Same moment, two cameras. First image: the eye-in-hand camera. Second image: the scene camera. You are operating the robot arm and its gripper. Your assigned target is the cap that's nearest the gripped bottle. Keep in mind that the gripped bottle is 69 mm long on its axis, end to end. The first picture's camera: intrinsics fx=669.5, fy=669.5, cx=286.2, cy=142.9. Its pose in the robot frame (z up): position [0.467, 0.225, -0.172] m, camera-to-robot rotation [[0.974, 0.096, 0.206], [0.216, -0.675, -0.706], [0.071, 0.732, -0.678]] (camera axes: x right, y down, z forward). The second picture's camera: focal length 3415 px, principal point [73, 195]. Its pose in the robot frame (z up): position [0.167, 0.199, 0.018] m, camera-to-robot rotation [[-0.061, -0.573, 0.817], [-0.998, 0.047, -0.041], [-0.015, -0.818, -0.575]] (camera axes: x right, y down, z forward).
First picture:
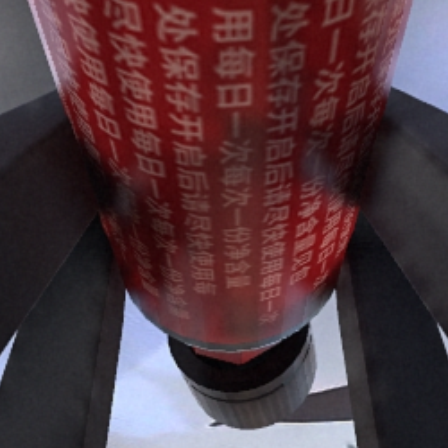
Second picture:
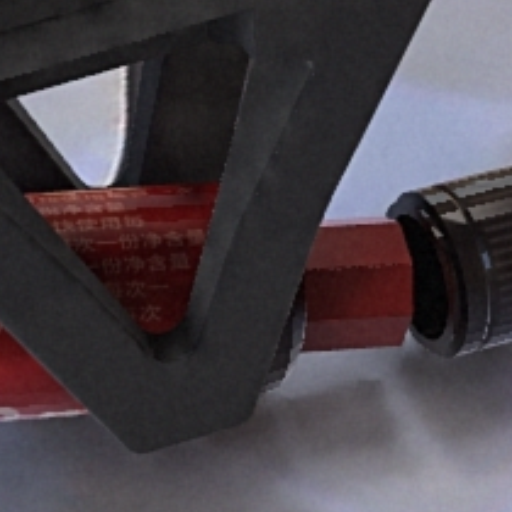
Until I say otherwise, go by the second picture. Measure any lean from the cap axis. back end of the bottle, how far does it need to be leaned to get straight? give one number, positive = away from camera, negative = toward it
-3°

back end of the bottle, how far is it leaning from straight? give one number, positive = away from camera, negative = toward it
+3°

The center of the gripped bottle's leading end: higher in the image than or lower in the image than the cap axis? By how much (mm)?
higher, 0.4 mm
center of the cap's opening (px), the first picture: [236, 316]
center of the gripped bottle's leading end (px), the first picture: [234, 307]
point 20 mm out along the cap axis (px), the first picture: [208, 233]
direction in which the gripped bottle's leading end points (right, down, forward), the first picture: [-0.05, 0.60, 0.80]
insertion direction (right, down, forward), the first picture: [0.11, 0.67, 0.74]
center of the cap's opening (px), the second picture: [418, 277]
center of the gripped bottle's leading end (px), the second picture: [392, 280]
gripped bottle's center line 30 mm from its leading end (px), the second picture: [140, 298]
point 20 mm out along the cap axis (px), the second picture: [260, 318]
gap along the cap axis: 3.3 mm
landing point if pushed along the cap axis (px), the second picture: [417, 274]
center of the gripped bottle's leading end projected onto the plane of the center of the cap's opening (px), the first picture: [237, 319]
